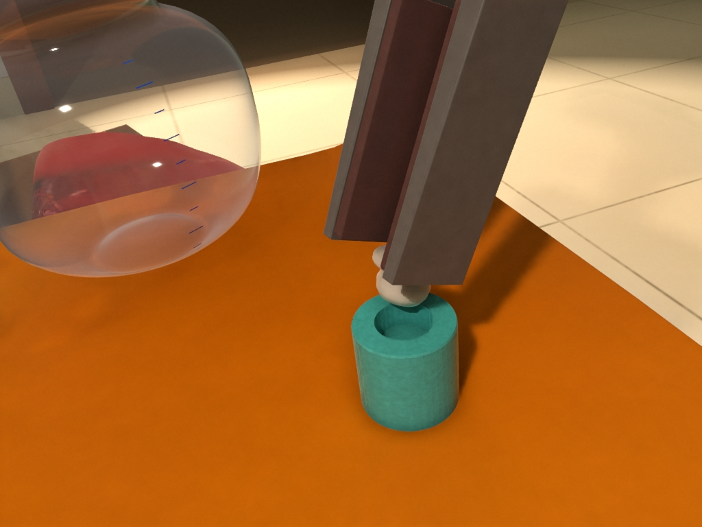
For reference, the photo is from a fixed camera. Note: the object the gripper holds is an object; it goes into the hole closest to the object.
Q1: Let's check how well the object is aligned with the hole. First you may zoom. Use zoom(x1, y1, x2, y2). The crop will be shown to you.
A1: zoom(330, 240, 450, 360)
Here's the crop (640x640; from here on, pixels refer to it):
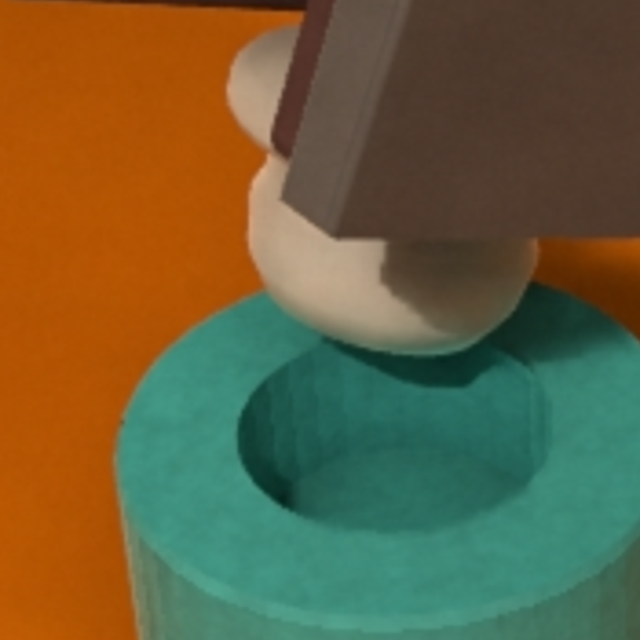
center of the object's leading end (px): [373, 303]
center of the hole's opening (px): [395, 427]
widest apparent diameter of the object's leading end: 265 px
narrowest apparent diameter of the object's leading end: 104 px
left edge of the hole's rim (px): [235, 438]
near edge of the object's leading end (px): [386, 362]
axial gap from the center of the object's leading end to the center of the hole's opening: 2.4 mm
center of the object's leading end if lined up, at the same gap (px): [391, 384]
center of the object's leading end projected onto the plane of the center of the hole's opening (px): [377, 346]

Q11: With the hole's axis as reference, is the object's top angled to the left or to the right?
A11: right

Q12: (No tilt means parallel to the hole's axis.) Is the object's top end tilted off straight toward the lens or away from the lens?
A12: Away from the lens, 12 degrees.

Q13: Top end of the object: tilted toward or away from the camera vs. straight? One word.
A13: away

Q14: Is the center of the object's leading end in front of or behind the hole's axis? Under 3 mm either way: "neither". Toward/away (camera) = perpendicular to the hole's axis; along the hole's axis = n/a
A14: behind
